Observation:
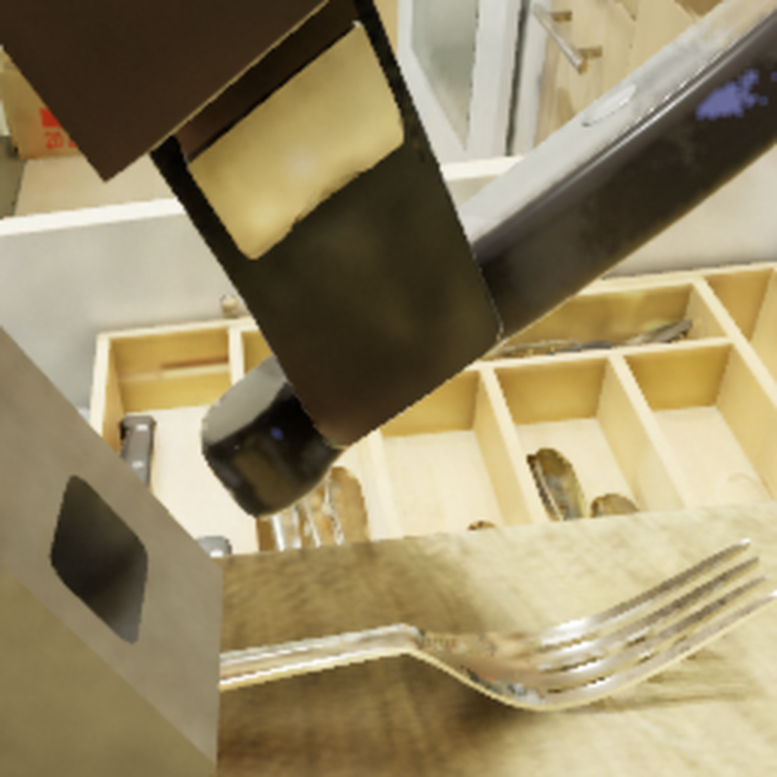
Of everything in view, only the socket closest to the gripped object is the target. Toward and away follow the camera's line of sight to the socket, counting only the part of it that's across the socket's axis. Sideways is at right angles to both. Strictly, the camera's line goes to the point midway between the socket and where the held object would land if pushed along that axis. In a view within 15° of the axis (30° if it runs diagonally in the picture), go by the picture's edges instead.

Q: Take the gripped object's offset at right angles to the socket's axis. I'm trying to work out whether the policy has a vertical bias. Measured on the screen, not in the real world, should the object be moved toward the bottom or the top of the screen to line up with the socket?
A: Top

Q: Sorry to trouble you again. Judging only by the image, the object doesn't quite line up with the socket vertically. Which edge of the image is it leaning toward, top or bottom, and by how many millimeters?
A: Bottom, 1.1 mm

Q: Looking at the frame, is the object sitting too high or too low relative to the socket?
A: Too low

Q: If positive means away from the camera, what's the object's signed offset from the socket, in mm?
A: +2.8 mm

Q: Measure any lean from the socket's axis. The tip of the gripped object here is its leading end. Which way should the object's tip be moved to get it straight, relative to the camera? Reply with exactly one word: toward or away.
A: away

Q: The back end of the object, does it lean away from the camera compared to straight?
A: Yes
